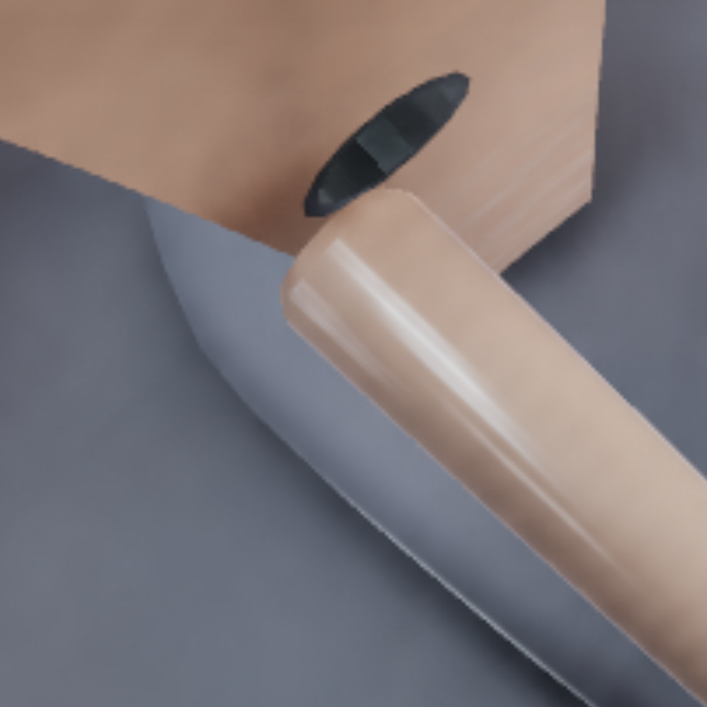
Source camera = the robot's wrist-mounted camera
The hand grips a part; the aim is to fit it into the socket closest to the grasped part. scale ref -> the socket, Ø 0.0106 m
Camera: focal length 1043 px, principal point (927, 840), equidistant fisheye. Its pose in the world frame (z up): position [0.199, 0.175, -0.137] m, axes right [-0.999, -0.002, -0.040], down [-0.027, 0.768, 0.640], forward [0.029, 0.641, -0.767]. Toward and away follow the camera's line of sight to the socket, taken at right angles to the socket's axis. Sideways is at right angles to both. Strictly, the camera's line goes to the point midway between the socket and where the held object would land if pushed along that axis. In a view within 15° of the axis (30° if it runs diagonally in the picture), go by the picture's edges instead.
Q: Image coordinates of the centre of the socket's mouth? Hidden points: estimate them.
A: (386, 145)

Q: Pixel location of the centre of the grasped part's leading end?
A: (332, 242)

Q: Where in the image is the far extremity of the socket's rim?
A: (398, 164)

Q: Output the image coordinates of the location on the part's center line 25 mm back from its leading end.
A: (643, 538)

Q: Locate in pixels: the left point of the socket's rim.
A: (320, 203)

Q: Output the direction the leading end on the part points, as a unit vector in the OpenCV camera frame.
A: [-0.62, -0.58, -0.53]

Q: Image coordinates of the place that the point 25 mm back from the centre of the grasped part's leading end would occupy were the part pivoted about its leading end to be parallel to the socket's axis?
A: (617, 565)

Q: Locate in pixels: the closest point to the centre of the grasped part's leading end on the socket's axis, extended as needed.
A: (432, 197)

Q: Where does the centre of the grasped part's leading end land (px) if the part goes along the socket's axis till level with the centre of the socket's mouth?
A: (281, 184)

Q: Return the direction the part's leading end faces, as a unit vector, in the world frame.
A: [0.62, -0.78, 0.05]

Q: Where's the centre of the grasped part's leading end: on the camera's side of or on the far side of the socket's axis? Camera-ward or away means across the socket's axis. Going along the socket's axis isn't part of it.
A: camera's side

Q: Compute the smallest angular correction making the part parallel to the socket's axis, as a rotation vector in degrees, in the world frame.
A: [3, 2, -4]

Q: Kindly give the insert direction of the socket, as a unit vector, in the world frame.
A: [0.57, -0.82, 0.00]
